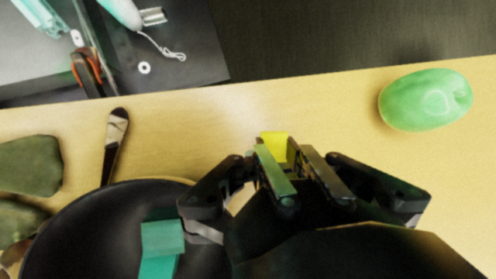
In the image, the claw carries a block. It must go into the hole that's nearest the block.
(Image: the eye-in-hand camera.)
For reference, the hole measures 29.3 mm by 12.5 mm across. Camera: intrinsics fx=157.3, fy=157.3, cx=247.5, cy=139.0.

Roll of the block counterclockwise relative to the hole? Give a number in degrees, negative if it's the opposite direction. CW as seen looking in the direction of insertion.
-11
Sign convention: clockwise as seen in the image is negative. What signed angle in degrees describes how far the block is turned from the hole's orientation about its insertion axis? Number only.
-11
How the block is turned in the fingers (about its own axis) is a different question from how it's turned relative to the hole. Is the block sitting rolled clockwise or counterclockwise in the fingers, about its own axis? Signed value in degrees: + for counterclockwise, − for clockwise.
-5
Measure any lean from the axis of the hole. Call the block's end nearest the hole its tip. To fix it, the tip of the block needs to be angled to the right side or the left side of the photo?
It needs to be angled to the right side.
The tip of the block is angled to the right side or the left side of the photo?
It is angled to the left side.
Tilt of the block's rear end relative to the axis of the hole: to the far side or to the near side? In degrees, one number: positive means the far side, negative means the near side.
-5
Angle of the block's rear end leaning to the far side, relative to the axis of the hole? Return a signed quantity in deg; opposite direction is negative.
-5
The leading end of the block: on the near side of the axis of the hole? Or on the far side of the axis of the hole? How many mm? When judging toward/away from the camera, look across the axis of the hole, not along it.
Unclear from this view: probably between 7.0 mm to the near side and 8.0 mm to the far side. A closer look or another angle would help.
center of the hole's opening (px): (289, 170)
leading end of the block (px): (273, 160)
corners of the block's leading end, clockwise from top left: (260, 159), (285, 159), (286, 162), (260, 162)
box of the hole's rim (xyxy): [275, 166, 304, 174]
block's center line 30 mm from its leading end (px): (273, 134)
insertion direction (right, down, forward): [0.15, 0.98, 0.09]
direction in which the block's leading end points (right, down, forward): [0.01, 0.98, 0.20]
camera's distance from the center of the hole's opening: 18.3 cm
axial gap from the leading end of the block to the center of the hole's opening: 13.5 mm
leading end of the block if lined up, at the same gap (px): (288, 158)
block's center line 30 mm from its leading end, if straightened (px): (269, 133)
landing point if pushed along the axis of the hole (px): (274, 172)
